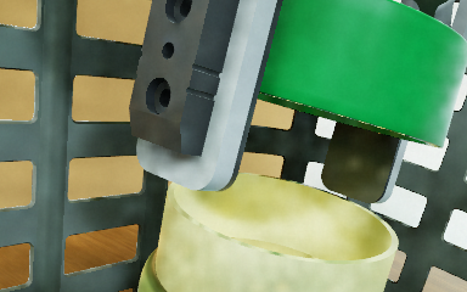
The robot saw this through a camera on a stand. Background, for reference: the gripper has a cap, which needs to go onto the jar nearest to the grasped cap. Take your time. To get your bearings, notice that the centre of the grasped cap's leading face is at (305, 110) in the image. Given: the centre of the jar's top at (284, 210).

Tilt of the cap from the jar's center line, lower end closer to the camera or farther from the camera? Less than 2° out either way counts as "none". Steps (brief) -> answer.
If it were straight, the cap would be seen about 82° from end-on
It's seen about 91° from end-on
Its rear end leans 91 - 82 = 9° farther from the camera, so its lower end points closer to the camera
So: Closer
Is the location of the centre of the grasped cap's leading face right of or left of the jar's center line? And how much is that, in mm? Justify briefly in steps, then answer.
Lower end at (305, 110), jar at (284, 210)
Gap along the axis ≈ 26.6 mm
Pushed straight on, it lands at (281, 209)
Its miss has a component of 2.7 px left
Scale that way ≈ 3.78 px/mm
Offset = 2.7 / 3.78 = 0.7 mm
So: 0.7 mm left
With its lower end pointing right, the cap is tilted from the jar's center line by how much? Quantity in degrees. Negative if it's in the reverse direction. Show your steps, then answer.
Lower end at (305, 110)
20 mm back along its center line: (328, 29)
If it were straight, that would be at (325, 27)
The difference has a component of 3.4 px right
At about 4.18 px/mm, that's 3.4 / 4.18 = 0.8 mm
Its rear end leans asin(0.8 / 20) = 2° that way, so its lower end points left
So: -2
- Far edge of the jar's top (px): (291, 180)
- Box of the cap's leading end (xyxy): [169, 70, 442, 148]
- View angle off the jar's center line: 72°
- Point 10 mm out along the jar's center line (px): (293, 174)
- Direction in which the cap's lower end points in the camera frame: [-0.27, 0.95, 0.17]
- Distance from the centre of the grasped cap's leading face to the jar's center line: 0.7 mm
